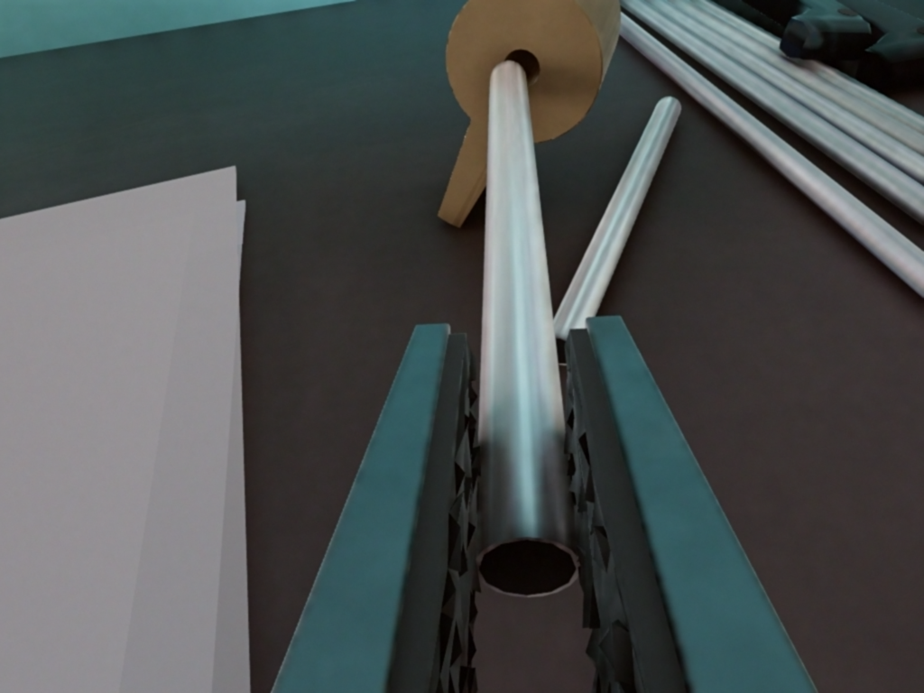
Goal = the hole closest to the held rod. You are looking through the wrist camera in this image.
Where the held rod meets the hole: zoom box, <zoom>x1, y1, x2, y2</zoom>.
<zoom>430, 0, 580, 150</zoom>
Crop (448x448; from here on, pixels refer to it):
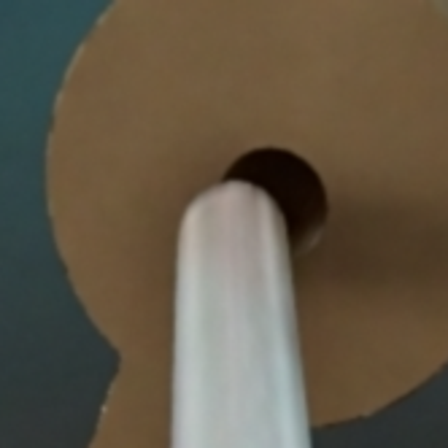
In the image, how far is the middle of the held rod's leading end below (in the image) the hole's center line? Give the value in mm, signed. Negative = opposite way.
+0.9
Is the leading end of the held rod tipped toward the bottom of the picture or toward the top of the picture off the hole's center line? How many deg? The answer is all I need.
down, 6 deg
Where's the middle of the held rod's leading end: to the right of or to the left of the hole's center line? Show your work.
Leading end at [232, 237], hole at [272, 206]
Gap along the axis ≈ 7.2 mm
Pushed straight in, it lands at [248, 211]
Its miss has a component of 23.3 px to the left
Scale that way ≈ 9.0 px/mm
Offset = 23.3 / 9.0 = 2.6 mm
=> left
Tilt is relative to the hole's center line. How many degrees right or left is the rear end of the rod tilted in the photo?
15° right.
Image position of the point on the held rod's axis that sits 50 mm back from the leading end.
[239, 412]
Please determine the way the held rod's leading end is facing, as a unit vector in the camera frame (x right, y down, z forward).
[0.04, -0.63, 0.78]
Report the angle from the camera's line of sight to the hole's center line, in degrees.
25 deg
